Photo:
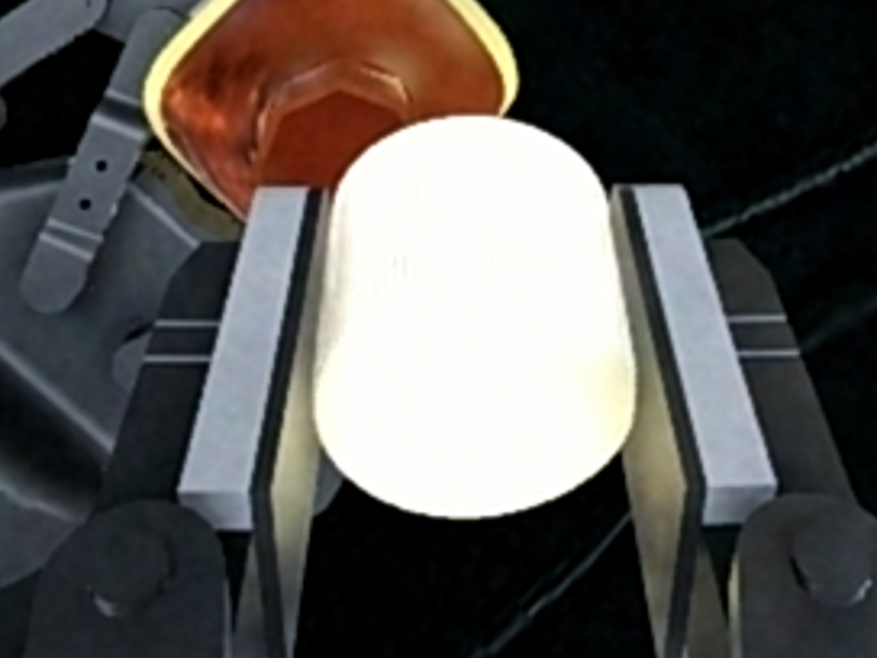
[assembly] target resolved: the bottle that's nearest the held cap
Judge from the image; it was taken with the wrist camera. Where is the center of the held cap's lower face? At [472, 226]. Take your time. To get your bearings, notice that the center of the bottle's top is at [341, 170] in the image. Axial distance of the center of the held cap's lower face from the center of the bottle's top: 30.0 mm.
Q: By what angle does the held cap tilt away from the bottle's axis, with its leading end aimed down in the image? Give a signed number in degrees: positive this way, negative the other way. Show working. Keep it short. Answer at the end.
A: Leading end at [472, 226]
20 mm back along its center line: [475, 369]
If it were straight, that would be at [496, 287]
The difference has a component of 88.8 px down in the image
At about 10.62 px/mm, that's 88.8 / 10.62 = 8.4 mm
Its back end leans asin(8.4 / 20) = 25° that way, so its leading end points up in the image
So: -25
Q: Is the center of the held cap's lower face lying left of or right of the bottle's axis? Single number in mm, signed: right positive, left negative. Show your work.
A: Leading end at [472, 226], bottle at [341, 170]
Gap along the axis ≈ 30.0 mm
Pushed straight on, it lands at [447, 165]
Its miss has a component of 106.0 px right
Scale that way ≈ 7.4 px/mm
Offset = 106.0 / 7.4 = 14.3 mm
So: 14.3
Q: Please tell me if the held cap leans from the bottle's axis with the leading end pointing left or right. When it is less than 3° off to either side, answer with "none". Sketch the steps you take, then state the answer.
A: Leading end at [472, 226]
20 mm back along its center line: [475, 369]
If it were straight, that would be at [496, 287]
The difference has a component of 18.3 px left
At about 10.64 px/mm, that's 18.3 / 10.64 = 1.7 mm
Its back end leans asin(1.7 / 20) = 5° that way, so its leading end points right
So: right
